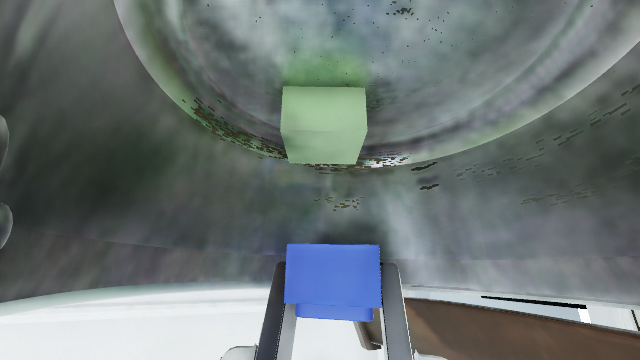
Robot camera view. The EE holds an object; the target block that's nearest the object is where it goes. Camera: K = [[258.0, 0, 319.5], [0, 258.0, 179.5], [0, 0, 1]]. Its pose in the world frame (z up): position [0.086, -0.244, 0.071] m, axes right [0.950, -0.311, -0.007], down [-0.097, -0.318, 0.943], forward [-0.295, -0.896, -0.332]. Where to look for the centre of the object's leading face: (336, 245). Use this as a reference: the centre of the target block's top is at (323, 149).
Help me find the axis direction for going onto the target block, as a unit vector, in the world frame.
[0.00, 0.00, -1.00]

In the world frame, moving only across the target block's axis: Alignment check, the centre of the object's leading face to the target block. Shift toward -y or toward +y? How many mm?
9 mm +y

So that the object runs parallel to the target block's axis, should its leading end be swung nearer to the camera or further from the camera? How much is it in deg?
3.3 degrees further

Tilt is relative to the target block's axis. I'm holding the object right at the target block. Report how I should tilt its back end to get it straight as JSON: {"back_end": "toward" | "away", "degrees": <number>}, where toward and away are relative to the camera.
{"back_end": "toward", "degrees": 3.3}

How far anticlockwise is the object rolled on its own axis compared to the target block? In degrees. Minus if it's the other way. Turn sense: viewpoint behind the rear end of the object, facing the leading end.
10.8

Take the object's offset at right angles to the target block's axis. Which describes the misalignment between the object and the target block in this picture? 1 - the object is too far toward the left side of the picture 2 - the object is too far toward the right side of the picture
2

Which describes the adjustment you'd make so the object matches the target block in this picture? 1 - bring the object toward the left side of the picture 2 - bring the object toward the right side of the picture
1

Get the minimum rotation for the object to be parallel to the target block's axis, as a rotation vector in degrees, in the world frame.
[-3, 2, 0]

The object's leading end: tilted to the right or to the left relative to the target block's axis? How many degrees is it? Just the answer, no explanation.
0.8 degrees right

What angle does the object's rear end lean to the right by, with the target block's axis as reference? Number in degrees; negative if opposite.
-0.8

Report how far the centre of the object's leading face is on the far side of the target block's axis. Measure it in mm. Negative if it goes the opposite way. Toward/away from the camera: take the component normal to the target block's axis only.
8

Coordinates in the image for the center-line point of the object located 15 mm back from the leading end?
(336, 286)

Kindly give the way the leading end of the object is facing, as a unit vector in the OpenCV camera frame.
[0.02, -0.96, 0.28]

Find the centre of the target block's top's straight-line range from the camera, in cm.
10.8 cm

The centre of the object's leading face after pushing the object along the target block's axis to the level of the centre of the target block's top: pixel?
(335, 157)

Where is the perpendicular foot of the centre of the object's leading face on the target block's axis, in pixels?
(322, 243)

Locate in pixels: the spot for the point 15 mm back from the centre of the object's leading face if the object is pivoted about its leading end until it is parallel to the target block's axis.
(337, 286)

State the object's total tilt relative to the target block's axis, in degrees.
3.4
